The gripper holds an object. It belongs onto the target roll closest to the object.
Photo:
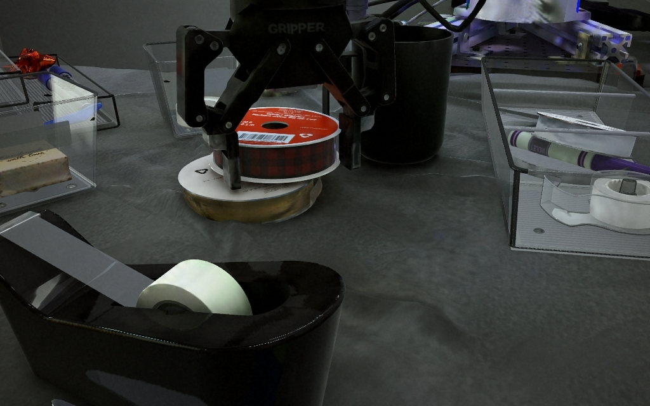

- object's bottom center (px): [275, 158]
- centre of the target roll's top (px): [265, 166]
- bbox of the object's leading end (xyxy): [208, 138, 340, 183]
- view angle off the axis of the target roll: 69°
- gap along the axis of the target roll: 2.1 mm
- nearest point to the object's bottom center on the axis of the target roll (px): [265, 163]
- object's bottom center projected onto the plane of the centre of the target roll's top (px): [275, 161]
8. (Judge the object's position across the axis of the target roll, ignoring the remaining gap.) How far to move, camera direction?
9.9 mm toward the camera.
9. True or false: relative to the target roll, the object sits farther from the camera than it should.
True
